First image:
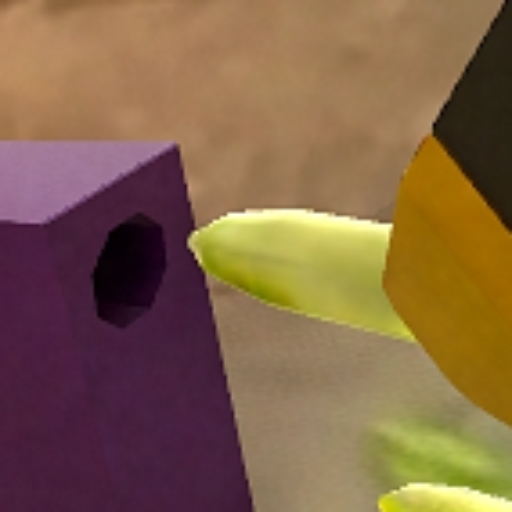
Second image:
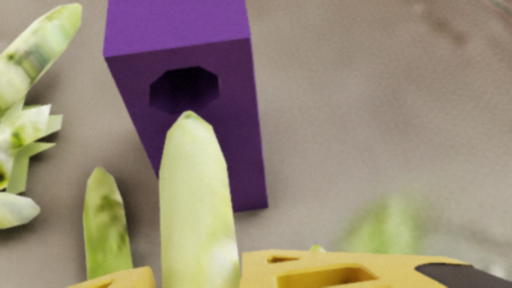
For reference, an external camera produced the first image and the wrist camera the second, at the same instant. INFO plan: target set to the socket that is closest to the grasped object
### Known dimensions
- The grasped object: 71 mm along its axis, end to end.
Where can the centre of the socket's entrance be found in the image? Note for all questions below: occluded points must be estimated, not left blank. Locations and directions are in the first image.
(131, 270)
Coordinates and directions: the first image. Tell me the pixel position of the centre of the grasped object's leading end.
(192, 239)
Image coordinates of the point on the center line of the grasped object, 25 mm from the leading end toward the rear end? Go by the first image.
(364, 274)
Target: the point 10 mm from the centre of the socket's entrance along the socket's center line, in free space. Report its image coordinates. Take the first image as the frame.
(186, 277)
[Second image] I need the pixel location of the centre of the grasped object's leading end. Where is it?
(187, 113)
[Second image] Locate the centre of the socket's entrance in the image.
(184, 91)
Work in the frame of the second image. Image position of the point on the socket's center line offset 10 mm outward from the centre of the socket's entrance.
(185, 125)
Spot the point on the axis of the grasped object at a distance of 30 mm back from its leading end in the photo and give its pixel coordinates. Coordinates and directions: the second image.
(198, 254)
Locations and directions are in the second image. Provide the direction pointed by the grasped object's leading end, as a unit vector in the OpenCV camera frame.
[-0.13, -0.86, 0.50]
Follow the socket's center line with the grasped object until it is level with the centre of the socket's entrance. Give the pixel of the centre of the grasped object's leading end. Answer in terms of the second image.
(186, 74)
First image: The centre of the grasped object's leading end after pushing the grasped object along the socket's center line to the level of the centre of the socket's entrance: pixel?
(129, 233)
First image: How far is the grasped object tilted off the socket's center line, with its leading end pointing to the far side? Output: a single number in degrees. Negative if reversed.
-4
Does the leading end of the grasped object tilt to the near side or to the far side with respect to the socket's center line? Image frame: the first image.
near side
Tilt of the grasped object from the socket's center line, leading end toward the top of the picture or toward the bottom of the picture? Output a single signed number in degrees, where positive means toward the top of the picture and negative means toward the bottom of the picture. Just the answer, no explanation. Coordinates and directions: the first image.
6
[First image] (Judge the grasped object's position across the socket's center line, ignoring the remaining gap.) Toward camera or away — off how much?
1.2 mm toward the camera.
